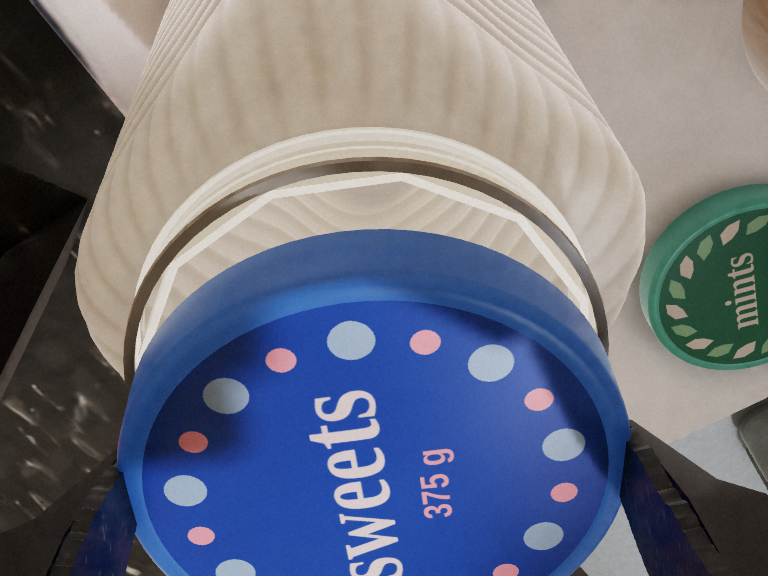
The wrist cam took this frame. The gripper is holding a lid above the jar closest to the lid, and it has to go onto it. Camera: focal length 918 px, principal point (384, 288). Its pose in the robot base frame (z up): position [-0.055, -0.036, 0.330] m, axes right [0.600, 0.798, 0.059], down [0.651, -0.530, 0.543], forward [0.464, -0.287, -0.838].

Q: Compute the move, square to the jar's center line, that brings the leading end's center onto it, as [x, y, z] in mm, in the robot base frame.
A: [-9.7, 6.4, 0.0]
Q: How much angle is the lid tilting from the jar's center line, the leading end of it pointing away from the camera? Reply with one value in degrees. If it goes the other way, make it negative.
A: -1
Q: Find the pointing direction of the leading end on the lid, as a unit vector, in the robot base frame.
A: [0.00, 0.02, -1.00]
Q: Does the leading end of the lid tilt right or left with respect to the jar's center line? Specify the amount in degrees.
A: Right, 1°
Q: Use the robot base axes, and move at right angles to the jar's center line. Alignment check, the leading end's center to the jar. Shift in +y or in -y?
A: +y
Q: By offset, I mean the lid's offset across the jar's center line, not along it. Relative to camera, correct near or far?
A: Near
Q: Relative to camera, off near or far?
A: Far
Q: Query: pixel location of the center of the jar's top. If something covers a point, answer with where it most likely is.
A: (369, 380)
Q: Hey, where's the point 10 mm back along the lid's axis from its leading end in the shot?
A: (377, 479)
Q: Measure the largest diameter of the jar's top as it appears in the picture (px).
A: 488 px
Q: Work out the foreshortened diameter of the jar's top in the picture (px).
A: 384 px
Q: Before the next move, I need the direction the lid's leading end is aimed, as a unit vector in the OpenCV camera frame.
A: [-0.05, -0.55, 0.83]
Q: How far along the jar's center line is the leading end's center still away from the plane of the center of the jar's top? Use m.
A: 0.0027 m
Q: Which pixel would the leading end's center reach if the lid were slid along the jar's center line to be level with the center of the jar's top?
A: (374, 429)
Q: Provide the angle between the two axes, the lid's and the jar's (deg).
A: 1°
